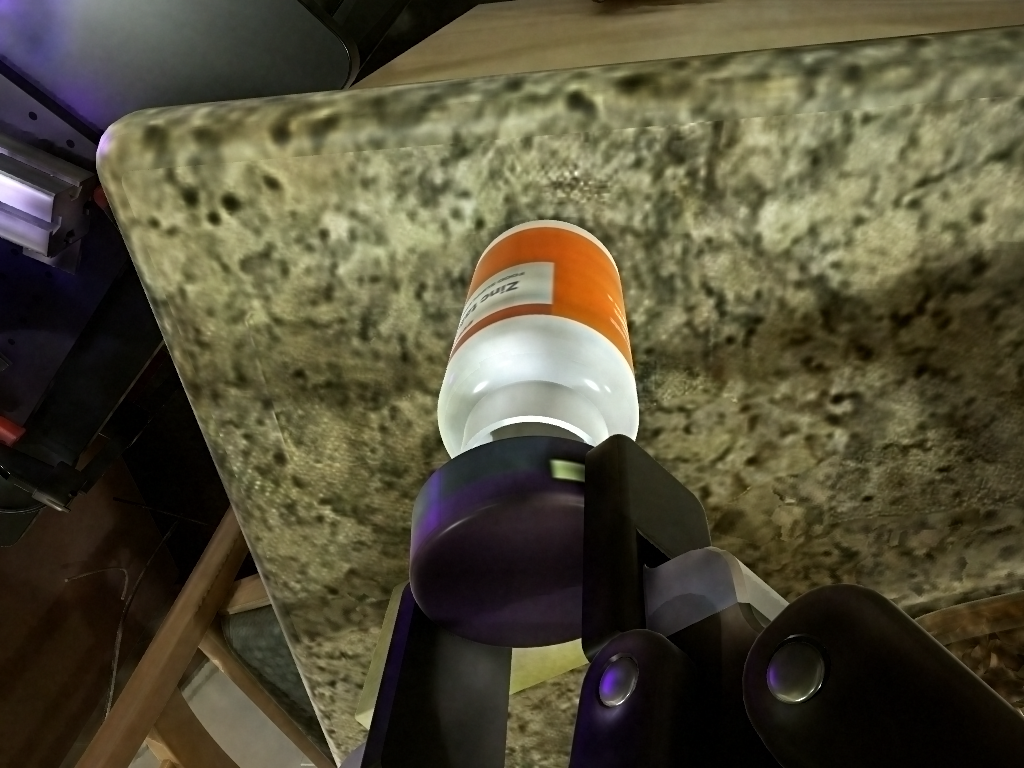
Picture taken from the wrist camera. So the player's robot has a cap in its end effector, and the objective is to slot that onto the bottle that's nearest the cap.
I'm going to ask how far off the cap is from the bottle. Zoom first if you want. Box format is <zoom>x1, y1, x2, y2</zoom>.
<zoom>300, 170, 810, 680</zoom>
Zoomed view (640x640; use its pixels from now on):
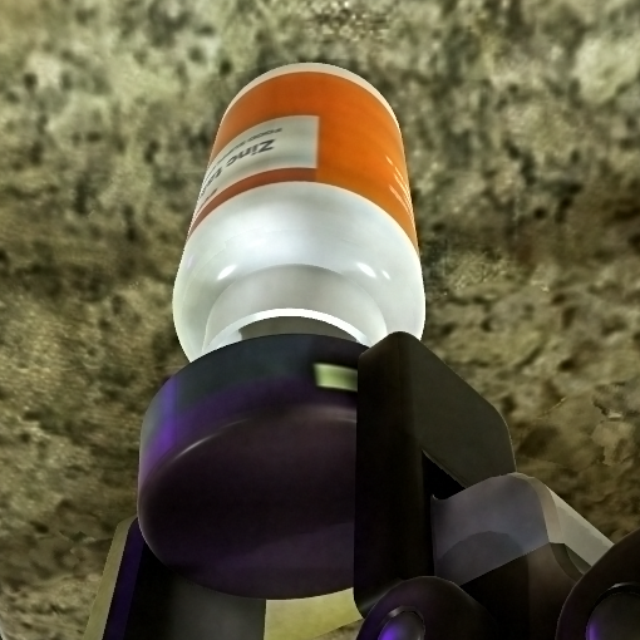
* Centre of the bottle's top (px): (292, 387)
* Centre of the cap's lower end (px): (285, 435)
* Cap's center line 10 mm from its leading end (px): (291, 495)
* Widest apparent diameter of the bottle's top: 193 px
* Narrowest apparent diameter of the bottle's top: 149 px
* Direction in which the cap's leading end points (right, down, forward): [-0.07, -0.63, 0.78]
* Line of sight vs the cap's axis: 50°
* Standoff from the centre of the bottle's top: 29.7 mm
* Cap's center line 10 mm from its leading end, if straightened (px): (281, 489)
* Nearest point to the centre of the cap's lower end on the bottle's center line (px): (283, 517)
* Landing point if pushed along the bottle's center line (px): (294, 312)

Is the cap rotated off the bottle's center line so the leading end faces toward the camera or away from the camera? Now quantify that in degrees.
Toward, 6°

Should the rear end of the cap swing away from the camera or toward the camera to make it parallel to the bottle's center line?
Toward

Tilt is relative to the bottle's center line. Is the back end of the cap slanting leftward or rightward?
It slants rightward.

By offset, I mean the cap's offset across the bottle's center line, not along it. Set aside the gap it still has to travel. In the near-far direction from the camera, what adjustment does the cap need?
Move it farther from the camera.

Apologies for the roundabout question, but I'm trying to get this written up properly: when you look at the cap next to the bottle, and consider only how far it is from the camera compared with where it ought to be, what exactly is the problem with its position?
It's too close to the camera
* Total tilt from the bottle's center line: 10°
